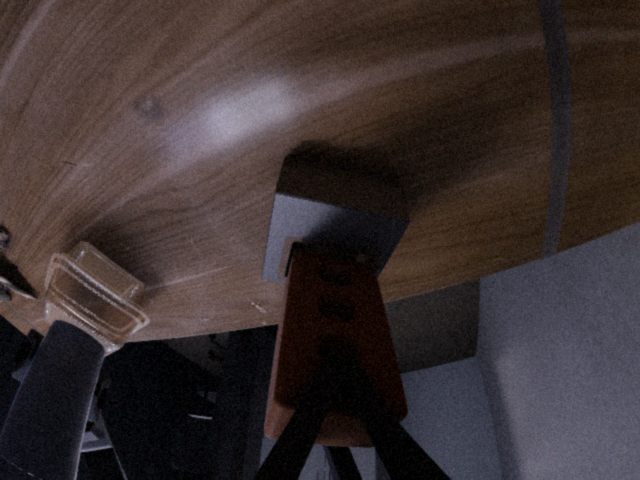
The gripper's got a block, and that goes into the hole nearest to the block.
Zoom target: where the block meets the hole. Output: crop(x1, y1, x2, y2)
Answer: crop(140, 150, 470, 480)
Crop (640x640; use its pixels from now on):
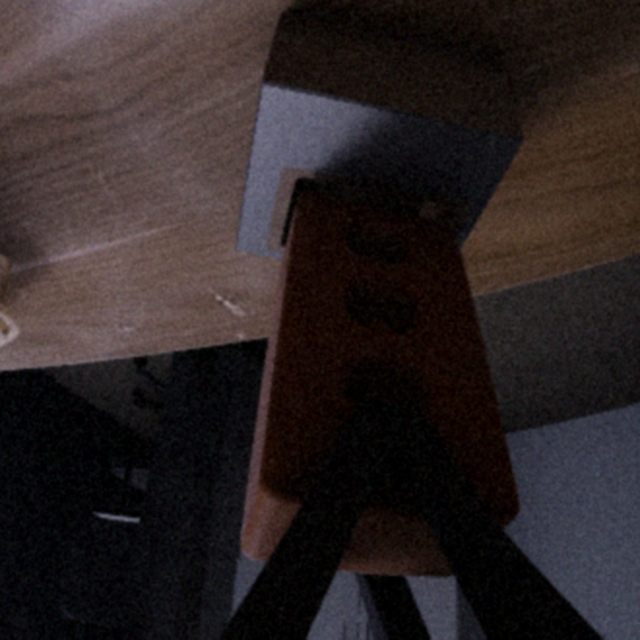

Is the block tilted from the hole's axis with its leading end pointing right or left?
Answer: Left

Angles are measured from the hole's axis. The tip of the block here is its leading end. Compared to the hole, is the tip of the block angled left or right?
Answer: Left.

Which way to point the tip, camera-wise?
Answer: Toward the camera.

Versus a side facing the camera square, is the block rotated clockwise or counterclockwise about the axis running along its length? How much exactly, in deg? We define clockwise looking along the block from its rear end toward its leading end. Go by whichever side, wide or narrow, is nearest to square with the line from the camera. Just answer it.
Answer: Clockwise, 17 degrees

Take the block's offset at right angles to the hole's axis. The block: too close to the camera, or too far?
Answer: Too far

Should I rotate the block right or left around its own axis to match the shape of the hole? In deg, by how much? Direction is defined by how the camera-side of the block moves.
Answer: Left, 1 degree

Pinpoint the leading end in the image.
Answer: (365, 247)

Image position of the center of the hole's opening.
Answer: (364, 228)

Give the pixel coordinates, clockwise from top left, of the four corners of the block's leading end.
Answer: (302, 187), (453, 220), (419, 298), (281, 270)

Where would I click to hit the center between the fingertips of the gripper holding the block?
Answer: (363, 452)

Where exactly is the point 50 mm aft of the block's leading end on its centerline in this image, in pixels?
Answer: (368, 350)

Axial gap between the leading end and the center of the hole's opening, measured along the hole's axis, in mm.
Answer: 7.4 mm

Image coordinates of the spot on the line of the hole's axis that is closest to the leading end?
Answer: (363, 244)

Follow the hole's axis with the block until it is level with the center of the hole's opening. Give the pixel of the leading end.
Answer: (365, 231)

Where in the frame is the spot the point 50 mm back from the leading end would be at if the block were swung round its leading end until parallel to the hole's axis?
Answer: (361, 375)
